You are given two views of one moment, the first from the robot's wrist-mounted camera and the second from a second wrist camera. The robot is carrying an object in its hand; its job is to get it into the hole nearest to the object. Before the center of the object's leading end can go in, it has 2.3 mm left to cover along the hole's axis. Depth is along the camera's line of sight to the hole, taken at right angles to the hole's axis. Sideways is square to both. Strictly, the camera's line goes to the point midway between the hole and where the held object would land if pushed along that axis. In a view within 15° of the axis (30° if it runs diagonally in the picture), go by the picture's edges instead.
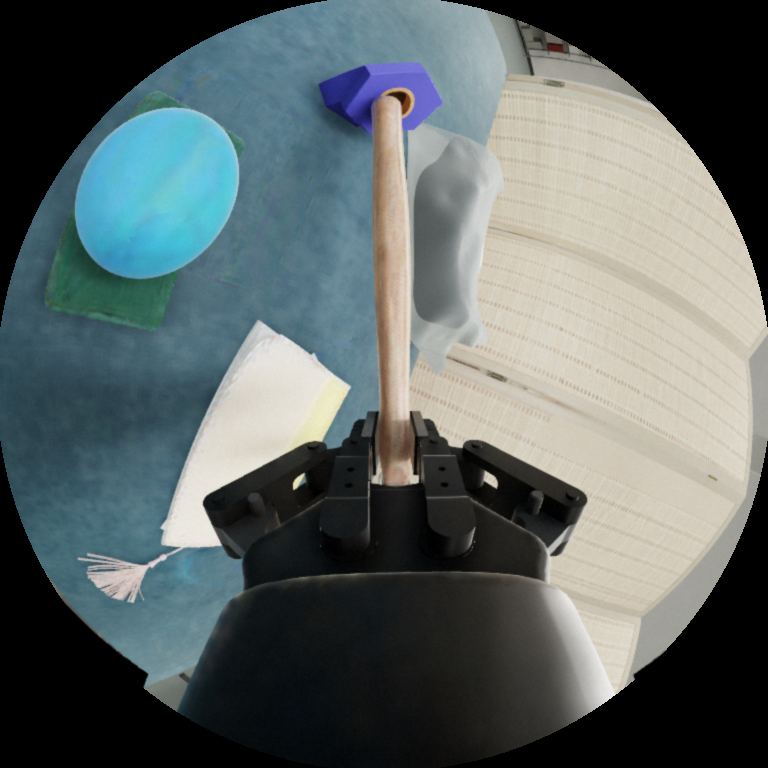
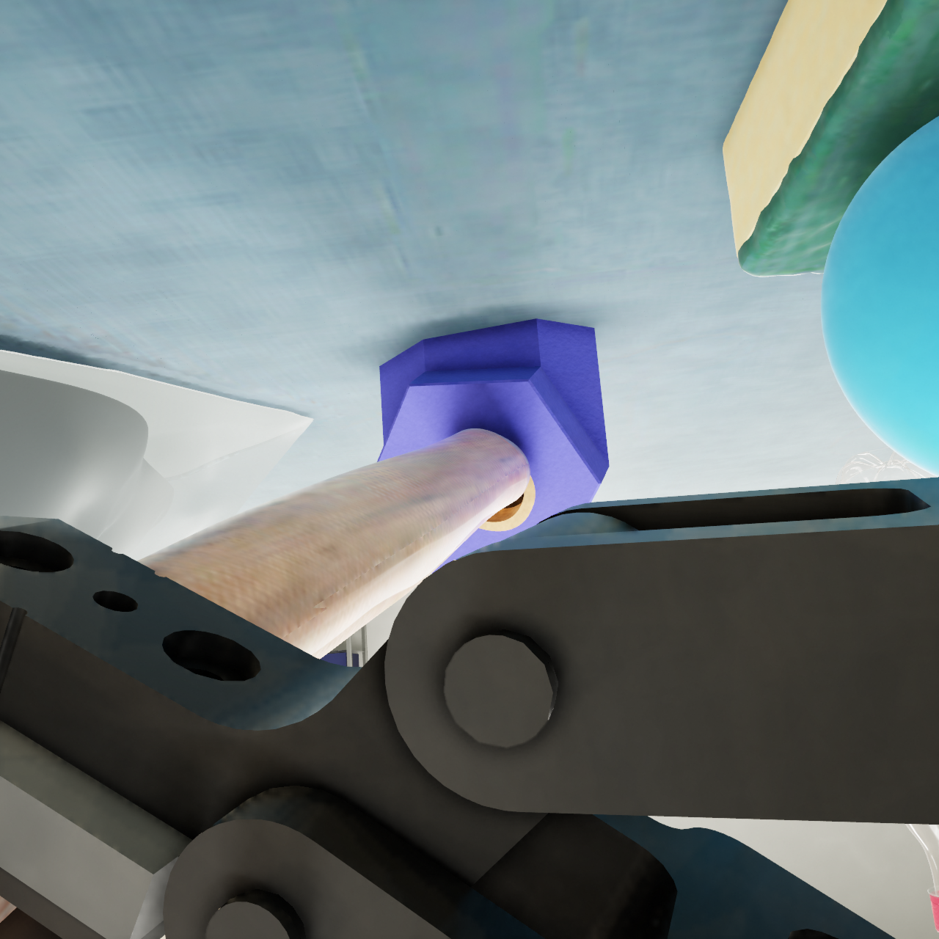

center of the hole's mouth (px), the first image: (395, 104)
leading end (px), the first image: (386, 107)
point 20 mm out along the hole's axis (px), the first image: (403, 119)
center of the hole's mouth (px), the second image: (479, 484)
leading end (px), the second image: (487, 466)
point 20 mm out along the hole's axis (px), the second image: (460, 508)
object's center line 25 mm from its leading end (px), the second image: (470, 476)
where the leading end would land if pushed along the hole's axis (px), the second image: (489, 464)
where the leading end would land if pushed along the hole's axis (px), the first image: (385, 105)
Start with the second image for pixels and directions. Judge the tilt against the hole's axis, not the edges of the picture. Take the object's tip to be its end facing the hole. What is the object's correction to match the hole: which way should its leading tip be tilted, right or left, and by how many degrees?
Right, 4 degrees
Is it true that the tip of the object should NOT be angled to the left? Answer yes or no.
yes
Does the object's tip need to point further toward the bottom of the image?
No
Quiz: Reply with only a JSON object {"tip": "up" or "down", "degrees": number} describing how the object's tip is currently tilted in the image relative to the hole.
{"tip": "down", "degrees": 13}
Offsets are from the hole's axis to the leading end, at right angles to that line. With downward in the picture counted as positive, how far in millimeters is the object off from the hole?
-7.2 mm
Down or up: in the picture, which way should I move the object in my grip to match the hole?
down
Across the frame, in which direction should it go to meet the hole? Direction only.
left
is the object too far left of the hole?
no
